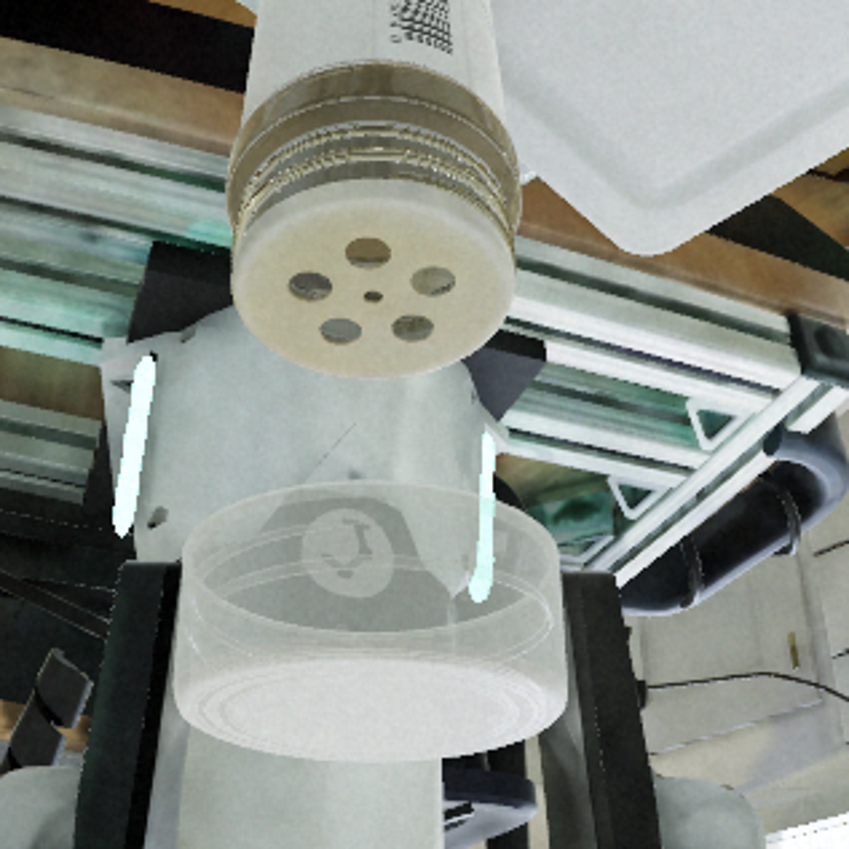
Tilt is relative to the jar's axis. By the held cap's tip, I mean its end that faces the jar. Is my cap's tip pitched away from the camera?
No.
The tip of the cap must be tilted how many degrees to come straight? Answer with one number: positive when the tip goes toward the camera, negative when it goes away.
-3°
